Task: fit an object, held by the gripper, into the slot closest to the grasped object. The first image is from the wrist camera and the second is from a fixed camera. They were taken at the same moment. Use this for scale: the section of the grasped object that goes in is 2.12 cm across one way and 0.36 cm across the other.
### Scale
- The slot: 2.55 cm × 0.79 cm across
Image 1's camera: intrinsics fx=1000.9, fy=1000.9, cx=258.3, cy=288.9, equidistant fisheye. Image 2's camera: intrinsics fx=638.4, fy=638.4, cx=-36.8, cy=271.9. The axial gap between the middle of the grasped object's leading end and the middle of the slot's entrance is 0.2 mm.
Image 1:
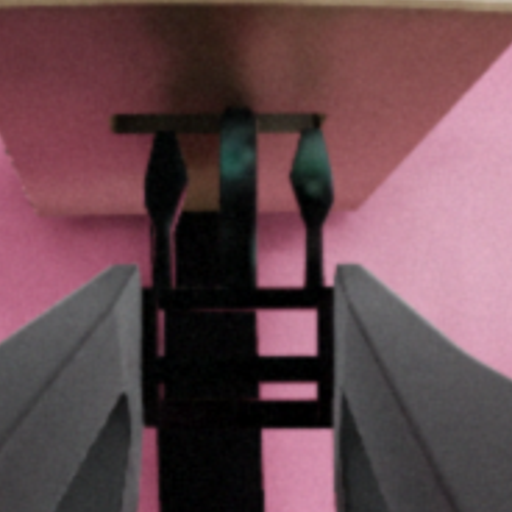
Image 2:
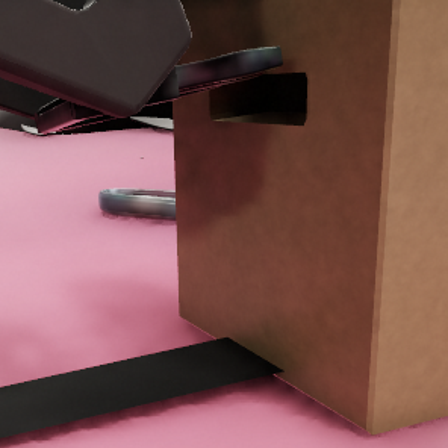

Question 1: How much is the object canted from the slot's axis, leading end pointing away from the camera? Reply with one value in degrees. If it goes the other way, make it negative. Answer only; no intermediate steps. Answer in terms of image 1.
-3
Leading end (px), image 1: (238, 110)
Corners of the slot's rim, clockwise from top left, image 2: (209, 77), (307, 72), (306, 126), (209, 120)
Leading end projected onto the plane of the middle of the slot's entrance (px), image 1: (238, 108)
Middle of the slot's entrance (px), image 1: (217, 123)
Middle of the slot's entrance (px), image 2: (252, 99)

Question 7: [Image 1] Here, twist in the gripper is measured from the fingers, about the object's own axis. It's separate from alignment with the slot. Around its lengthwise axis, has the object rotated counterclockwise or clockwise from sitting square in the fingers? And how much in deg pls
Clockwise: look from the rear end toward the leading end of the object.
2° counterclockwise
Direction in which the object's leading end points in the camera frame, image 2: [0.97, -0.23, 0.12]
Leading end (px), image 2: (259, 65)

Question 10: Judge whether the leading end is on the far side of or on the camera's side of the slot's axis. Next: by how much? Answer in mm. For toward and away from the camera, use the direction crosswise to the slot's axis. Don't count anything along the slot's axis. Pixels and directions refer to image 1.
5 mm to the camera's side

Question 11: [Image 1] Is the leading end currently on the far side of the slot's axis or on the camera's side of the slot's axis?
Camera's side
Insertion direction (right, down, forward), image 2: [0.97, -0.18, 0.17]
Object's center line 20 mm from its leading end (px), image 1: (238, 286)
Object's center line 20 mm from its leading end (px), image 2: (145, 89)
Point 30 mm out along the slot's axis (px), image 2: (85, 124)
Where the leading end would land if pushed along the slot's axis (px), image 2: (260, 65)

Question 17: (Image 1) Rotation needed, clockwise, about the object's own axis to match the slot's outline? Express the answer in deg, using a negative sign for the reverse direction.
+9

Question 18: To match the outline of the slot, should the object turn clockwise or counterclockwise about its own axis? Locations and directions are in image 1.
Clockwise
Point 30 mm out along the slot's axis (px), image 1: (226, 378)

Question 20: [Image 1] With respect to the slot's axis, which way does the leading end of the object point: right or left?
Right

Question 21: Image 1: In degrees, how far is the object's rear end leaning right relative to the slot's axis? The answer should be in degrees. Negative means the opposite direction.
-2

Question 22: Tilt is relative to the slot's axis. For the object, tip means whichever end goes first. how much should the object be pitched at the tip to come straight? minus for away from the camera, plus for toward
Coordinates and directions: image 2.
-2°

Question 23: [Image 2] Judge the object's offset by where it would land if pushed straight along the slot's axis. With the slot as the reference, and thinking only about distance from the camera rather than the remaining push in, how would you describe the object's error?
Closer to the camera than the target

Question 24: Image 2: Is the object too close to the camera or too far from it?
Too close
